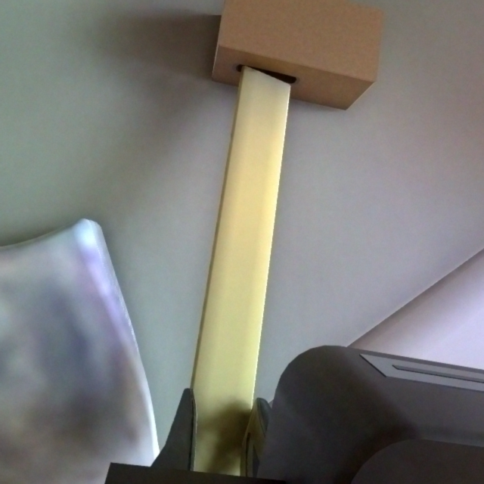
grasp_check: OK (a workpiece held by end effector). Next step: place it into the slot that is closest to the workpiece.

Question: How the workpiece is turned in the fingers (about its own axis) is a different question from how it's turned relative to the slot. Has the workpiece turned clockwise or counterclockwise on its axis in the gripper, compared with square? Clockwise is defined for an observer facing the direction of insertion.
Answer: clockwise
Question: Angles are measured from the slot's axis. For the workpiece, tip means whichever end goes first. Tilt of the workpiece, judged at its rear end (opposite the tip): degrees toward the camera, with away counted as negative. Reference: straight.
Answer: 9°
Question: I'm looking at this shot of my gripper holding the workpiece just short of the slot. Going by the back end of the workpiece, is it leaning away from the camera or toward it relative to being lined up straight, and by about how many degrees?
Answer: Toward the camera, 9°
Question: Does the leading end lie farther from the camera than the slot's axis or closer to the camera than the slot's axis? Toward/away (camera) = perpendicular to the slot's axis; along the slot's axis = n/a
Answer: closer
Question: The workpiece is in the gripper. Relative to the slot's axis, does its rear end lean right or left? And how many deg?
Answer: 0 degrees
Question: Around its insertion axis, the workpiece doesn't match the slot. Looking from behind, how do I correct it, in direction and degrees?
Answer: Counter-clockwise by 12°
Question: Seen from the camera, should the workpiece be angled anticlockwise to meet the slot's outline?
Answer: Yes
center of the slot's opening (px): [266, 74]
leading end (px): [266, 77]
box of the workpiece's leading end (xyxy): [242, 66, 289, 87]
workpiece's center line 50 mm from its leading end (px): [253, 170]
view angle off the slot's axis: 60 degrees
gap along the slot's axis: 2.3 mm
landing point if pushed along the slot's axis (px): [267, 72]
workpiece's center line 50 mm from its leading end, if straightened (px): [252, 176]
